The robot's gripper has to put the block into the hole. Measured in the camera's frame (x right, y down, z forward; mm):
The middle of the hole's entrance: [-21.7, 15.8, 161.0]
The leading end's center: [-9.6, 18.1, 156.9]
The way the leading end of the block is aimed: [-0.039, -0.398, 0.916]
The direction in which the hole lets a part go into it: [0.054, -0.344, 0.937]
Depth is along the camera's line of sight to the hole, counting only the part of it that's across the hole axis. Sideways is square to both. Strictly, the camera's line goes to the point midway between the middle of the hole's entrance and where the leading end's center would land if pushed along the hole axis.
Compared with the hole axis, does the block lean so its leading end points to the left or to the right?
left
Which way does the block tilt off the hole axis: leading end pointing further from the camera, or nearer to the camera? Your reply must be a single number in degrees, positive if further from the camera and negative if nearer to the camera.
-1
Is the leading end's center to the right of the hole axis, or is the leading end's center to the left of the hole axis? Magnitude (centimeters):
right, 1.20 cm
